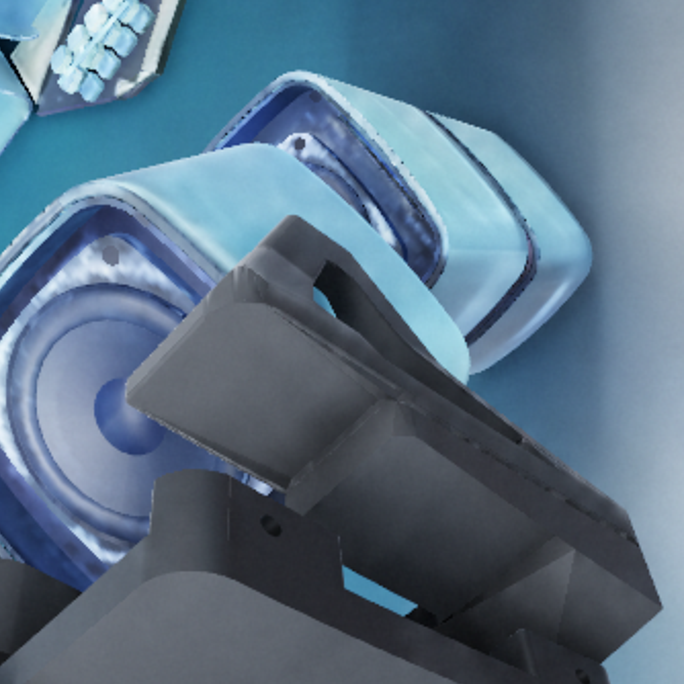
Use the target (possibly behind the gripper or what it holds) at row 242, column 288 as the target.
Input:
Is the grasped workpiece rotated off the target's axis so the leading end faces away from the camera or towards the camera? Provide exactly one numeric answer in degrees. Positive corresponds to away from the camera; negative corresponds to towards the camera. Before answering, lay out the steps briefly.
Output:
Leading end at [266, 349]
50 mm back along its center line: [157, 426]
If it were straight, that would be at [117, 365]
The difference has a component of 31.9 px towards the camera
At about 4.45 px/mm, that's 31.9 / 4.45 = 7.2 mm
Its tail end leans asin(7.2 / 50) = 8° that way, so its leading end points away from the camera
So: +8
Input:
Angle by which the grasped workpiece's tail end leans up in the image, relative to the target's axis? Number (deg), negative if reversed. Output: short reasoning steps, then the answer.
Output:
Leading end at [266, 349]
50 mm back along its center line: [157, 426]
If it were straight, that would be at [117, 365]
The difference has a component of 59.5 px down in the image
At about 5.64 px/mm, that's 59.5 / 5.64 = 10.5 mm
Its tail end leans asin(10.5 / 50) = 12° that way, so its leading end points up in the image
So: -12
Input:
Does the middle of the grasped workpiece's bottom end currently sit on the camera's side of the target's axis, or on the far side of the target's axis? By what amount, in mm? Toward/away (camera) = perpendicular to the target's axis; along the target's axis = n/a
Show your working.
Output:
Leading end at [266, 349], target at [288, 242]
Gap along the axis ≈ 44.2 mm
Pushed straight on, it lands at [359, 338]
Its miss has a component of 66.8 px towards the camera
Scale that way ≈ 3.43 px/mm
Offset = 66.8 / 3.43 = 19.5 mm
So: 19.5 mm to the camera's side
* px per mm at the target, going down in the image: 3.8
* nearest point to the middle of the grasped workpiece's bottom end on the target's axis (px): [189, 237]
